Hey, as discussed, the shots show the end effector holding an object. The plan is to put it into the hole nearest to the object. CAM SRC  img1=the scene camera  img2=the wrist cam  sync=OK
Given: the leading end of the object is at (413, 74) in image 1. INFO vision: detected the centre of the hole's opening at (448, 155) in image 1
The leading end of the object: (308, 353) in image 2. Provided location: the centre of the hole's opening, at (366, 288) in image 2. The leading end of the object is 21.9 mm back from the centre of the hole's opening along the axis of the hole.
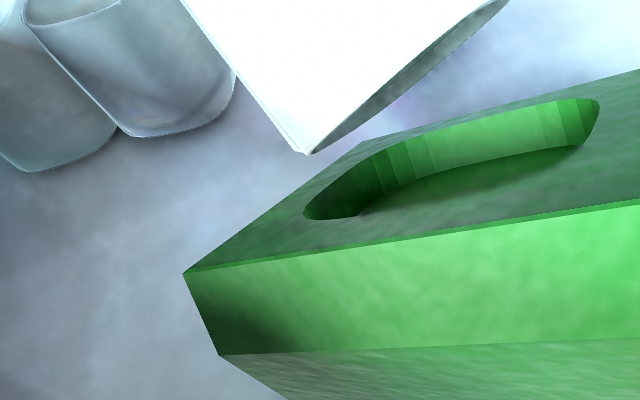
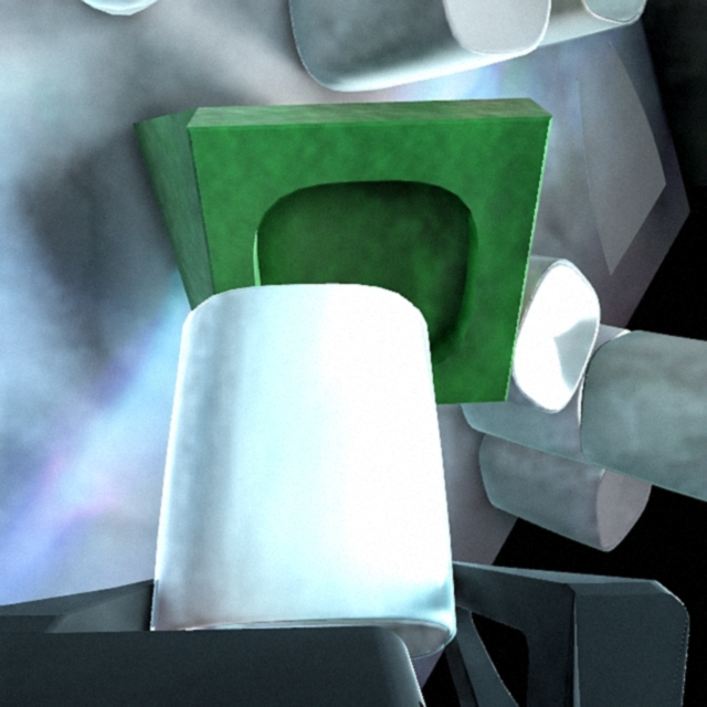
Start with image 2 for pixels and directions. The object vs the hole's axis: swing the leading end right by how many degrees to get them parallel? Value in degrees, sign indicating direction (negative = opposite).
-2

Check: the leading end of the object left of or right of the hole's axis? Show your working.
Leading end at (308, 353), hole at (366, 288)
Gap along the axis ≈ 21.9 mm
Pushed straight in, it lands at (309, 318)
Its miss has a component of 59.7 px left
Scale that way ≈ 2.83 px/mm
Offset = 59.7 / 2.83 = 21.1 mm
Answer: Left

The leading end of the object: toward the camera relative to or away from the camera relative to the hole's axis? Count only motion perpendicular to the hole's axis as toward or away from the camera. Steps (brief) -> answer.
Image 2: leading end at (308, 353), hole at (366, 288)
Image 1: leading end at (413, 74), hole at (448, 155)
Let g be the gap along the axis, d the offset away from image 2's camera, and s the offset to the right in image 2
s ≈ -21.1 mm
In image 2 it looks 17.8 mm out along the axis: 0.49 g + 0.87 d + 0.09 s = 17.8
In image 1 it looks 26.7 mm out along the axis: 0.97 g + 0.08 d - 0.21 s = 26.7
Solving: g = 22.1 mm, d = 10.2 mm
Answer: Away

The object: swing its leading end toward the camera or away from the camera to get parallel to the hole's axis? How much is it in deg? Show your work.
If it were straight, the object would be seen about 35° from end-on
It's seen about 57° from end-on
Its back end leans 57 - 35 = 22° away from the camera, so its leading end points toward the camera
Answer: Away, 22 degrees
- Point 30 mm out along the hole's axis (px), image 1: (414, 50)
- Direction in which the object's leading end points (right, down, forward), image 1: [0.62, 0.79, -0.02]
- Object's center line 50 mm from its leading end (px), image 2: (308, 500)
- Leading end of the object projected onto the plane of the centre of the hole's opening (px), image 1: (435, 141)
